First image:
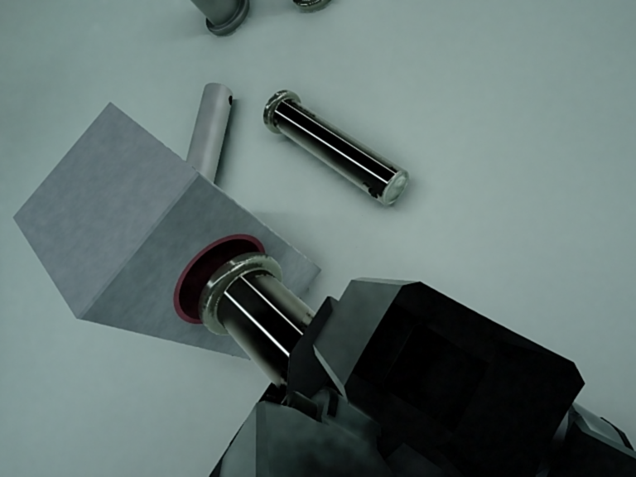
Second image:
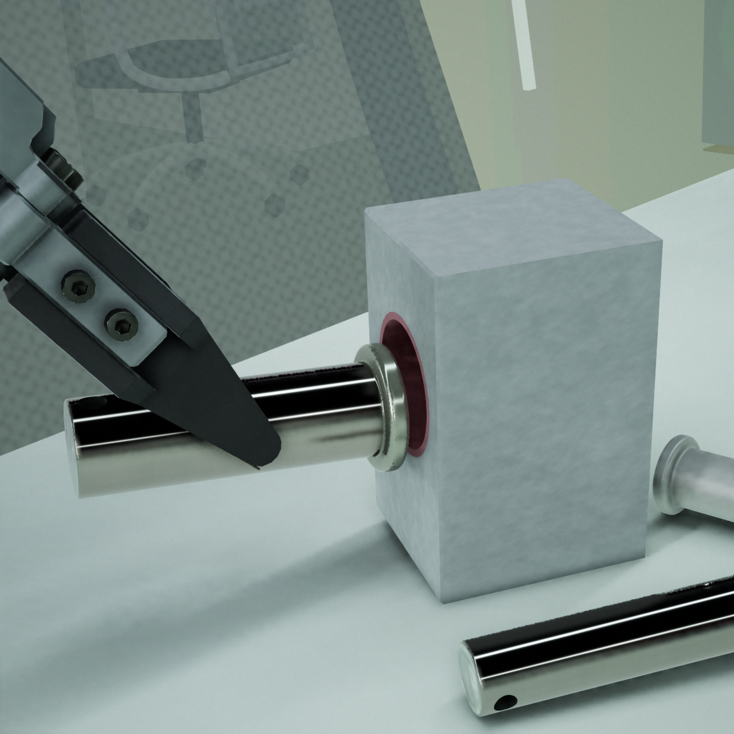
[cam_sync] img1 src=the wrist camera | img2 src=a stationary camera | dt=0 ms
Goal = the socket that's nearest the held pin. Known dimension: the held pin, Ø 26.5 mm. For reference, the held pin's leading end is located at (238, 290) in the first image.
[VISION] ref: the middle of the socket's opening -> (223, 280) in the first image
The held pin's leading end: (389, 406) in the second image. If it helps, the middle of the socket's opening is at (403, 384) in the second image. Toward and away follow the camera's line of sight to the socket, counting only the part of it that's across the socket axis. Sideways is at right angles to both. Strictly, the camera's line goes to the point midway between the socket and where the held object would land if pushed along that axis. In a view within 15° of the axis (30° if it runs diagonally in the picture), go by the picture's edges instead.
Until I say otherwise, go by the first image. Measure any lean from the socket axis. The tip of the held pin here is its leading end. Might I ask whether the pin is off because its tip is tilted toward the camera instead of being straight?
No
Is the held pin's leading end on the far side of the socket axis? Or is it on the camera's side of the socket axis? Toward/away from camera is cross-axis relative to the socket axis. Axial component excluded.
far side
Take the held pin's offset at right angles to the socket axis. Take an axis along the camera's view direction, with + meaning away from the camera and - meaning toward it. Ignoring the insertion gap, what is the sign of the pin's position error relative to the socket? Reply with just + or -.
+
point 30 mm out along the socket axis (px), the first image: (291, 348)
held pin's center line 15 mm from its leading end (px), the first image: (269, 321)
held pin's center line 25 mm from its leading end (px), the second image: (271, 422)
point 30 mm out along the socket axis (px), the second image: (261, 410)
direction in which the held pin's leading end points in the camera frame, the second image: [0.95, -0.12, 0.29]
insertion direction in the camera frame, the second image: [0.95, -0.17, 0.27]
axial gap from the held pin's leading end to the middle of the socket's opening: 0.0033 m
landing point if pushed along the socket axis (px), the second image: (404, 403)
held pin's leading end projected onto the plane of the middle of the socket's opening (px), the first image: (231, 283)
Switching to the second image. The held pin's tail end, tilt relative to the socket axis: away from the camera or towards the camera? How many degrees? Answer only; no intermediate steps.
1° towards
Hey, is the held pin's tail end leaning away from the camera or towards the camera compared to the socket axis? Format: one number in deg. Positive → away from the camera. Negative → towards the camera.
-1
